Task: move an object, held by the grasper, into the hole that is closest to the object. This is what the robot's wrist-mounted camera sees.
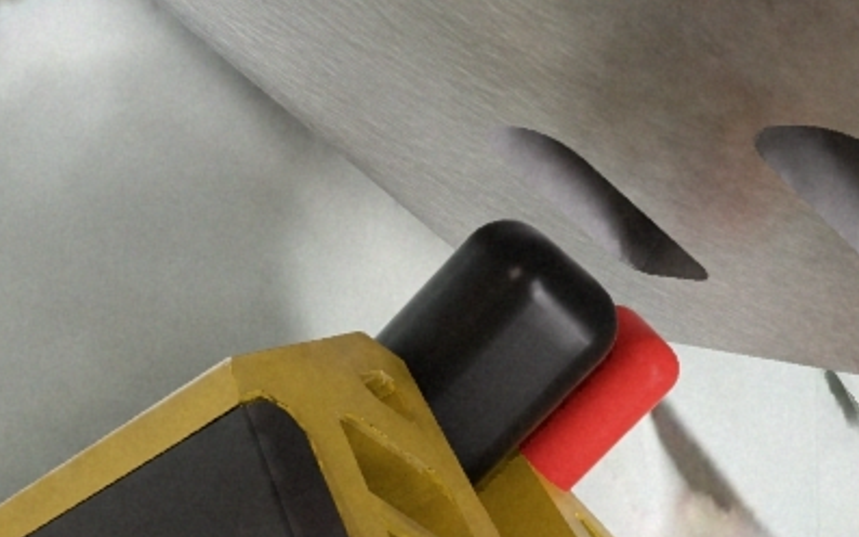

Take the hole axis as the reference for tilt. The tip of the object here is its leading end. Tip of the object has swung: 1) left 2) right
2

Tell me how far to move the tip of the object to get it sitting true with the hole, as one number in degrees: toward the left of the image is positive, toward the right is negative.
12.8°

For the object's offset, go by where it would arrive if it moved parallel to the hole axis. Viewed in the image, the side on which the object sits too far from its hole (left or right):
Right

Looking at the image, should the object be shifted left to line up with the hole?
Yes

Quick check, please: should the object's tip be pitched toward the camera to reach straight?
No
